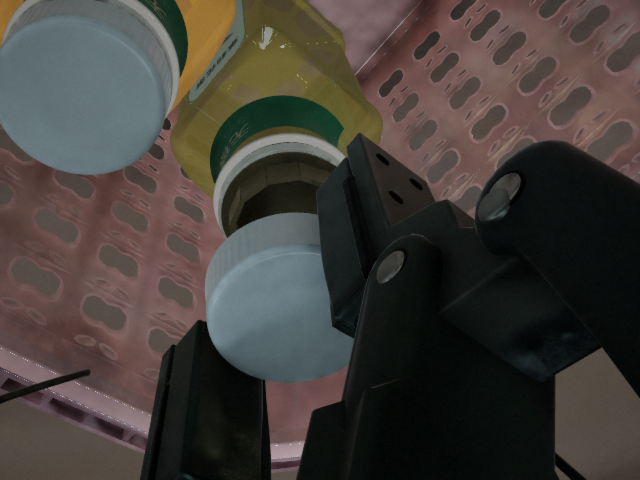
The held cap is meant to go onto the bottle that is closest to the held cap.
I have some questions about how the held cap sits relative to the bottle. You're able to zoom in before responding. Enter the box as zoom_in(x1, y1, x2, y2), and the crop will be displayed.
zoom_in(110, 70, 460, 420)
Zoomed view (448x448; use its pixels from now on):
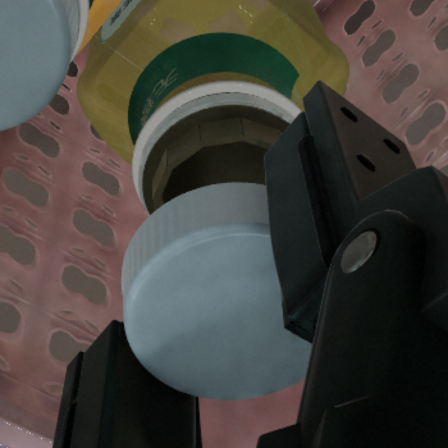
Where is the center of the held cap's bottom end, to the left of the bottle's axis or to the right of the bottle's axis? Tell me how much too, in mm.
left, 2.1 mm
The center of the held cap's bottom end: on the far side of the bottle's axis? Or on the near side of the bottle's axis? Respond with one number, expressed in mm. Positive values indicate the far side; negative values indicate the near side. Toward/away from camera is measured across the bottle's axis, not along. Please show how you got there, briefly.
Leading end at (232, 275), bottle at (233, 206)
Gap along the axis ≈ 29.2 mm
Pushed straight on, it lands at (220, 189)
Its miss has a component of 19.1 px to the near side
Scale that way ≈ 4.08 px/mm
Offset = 19.1 / 4.08 = 4.7 mm
Final answer: -4.7
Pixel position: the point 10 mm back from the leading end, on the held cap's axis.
(236, 310)
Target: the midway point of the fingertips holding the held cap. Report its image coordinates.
(226, 257)
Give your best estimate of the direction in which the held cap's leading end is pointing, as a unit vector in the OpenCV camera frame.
[-0.11, -0.55, 0.83]
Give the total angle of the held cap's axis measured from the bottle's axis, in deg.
0°
